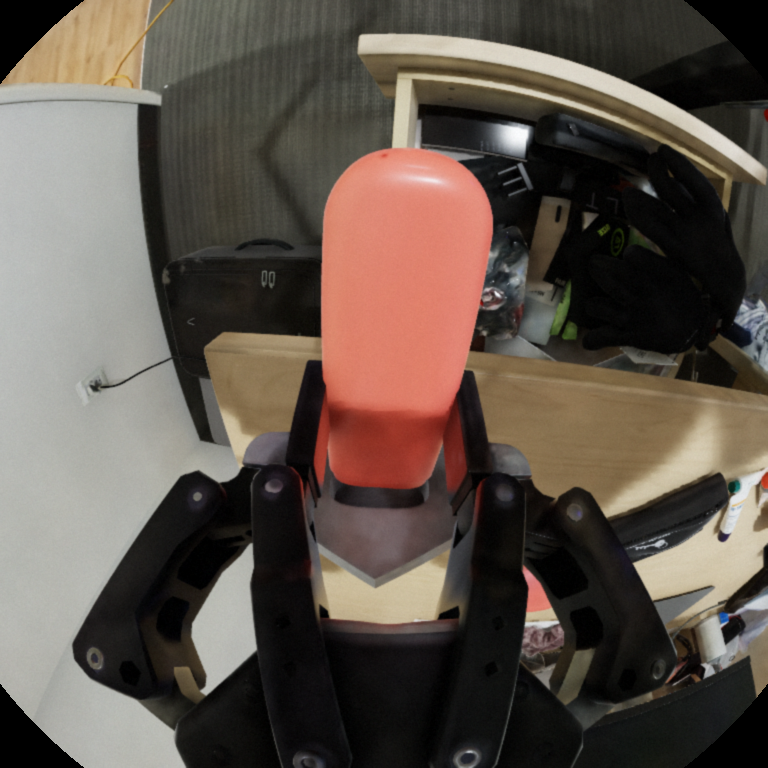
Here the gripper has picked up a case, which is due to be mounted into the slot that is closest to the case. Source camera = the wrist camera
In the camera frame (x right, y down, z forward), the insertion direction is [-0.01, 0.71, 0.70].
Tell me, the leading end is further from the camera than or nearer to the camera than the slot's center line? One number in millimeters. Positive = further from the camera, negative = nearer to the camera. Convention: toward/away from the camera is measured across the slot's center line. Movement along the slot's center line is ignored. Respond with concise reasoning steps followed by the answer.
Leading end at (380, 469), slot at (379, 486)
Gap along the axis ≈ 7.6 mm
Pushed straight in, it lands at (380, 478)
Its miss has a component of 8.3 px further from the camera
Scale that way ≈ 1.97 px/mm
Offset = 8.3 / 1.97 = 4.2 mm
=> 4.2

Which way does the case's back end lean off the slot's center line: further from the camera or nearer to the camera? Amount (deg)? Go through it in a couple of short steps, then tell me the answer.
Leading end at (380, 469)
50 mm back along its center line: (390, 389)
If it were straight, that would be at (381, 386)
The difference has a component of 2.5 px nearer to the camera
At about 2.3 px/mm, that's 2.5 / 2.3 = 1.1 mm
Its back end leans asin(1.1 / 50) = 1° that way, so its leading end points further from the camera
=> 1° nearer
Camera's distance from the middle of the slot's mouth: 14.9 cm
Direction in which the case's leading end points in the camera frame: [-0.07, 0.70, 0.72]
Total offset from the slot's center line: 4.2 mm
